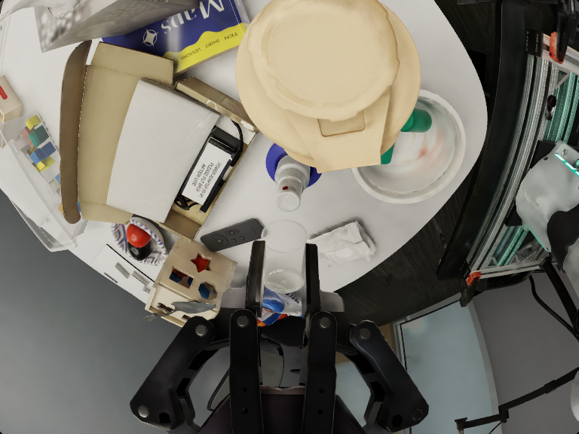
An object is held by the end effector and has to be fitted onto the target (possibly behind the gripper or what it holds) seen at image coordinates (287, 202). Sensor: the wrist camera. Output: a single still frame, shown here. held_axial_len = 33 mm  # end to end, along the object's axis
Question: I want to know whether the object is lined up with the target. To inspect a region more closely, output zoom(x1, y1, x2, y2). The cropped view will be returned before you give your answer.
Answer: zoom(230, 170, 370, 310)
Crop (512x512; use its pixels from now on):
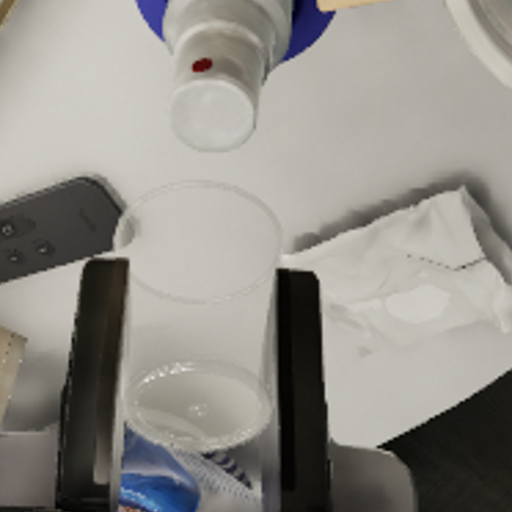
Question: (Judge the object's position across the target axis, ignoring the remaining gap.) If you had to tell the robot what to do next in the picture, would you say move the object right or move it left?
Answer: I'd say move it left.
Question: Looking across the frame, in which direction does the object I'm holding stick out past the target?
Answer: To the right.
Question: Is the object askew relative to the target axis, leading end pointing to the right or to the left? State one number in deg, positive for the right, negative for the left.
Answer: -6
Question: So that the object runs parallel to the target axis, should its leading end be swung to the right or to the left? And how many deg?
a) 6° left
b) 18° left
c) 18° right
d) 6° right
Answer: d
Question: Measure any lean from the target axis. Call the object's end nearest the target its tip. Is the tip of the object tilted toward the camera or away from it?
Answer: away
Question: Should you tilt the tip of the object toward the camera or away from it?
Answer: toward
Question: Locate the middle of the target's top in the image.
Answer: (210, 118)
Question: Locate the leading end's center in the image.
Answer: (199, 244)
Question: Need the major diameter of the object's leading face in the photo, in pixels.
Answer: 169
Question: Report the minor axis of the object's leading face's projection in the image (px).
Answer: 122
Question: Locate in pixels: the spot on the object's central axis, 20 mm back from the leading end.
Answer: (198, 339)
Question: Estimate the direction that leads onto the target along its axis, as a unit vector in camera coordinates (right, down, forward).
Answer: [0.10, -0.65, 0.76]
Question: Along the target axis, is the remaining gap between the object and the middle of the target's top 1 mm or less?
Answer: no
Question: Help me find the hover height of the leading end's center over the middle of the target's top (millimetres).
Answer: 33
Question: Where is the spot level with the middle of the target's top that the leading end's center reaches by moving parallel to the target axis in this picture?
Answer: (219, 120)
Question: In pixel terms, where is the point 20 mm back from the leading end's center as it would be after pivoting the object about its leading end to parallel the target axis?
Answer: (183, 340)
